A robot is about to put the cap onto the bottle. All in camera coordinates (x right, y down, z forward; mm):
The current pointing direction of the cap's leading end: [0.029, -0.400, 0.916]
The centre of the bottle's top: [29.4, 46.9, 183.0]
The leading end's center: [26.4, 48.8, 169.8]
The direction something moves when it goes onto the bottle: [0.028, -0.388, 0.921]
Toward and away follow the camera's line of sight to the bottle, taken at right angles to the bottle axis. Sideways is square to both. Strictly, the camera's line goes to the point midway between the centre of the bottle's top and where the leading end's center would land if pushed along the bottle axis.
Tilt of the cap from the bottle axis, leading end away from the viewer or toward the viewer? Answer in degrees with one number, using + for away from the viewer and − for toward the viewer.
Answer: -1
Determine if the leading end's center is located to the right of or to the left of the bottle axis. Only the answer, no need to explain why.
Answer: left
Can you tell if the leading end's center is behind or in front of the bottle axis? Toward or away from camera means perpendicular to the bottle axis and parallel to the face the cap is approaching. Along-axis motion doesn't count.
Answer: in front
